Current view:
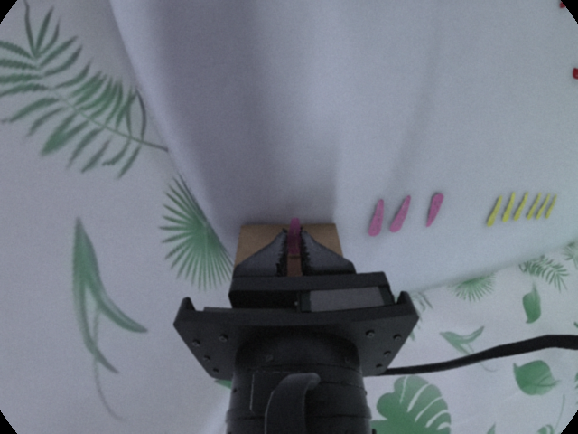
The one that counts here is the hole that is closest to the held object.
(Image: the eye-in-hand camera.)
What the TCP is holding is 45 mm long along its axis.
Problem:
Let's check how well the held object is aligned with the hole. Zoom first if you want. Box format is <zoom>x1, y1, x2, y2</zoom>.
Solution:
<zoom>230, 180, 330, 280</zoom>
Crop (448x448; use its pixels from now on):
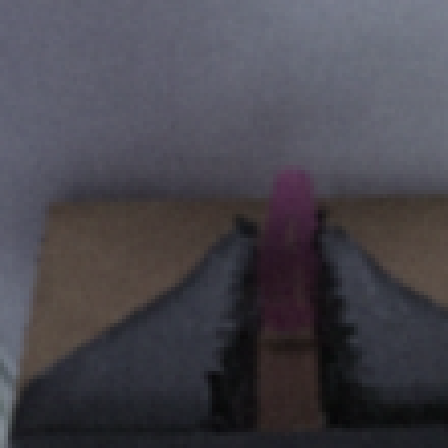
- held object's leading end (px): (285, 330)
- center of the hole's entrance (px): (284, 346)
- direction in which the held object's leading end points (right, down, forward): [-0.01, 0.64, 0.77]
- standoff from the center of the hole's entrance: 2.0 mm
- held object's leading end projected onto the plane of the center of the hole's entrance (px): (285, 337)
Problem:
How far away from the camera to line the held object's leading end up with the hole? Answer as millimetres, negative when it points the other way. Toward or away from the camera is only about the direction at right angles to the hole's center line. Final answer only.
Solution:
-2.2
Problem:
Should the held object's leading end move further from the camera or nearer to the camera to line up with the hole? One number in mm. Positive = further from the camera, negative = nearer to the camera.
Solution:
-2.2
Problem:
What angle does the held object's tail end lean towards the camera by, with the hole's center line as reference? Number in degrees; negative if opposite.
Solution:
10
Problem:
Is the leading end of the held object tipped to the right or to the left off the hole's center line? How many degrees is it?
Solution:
left, 1°
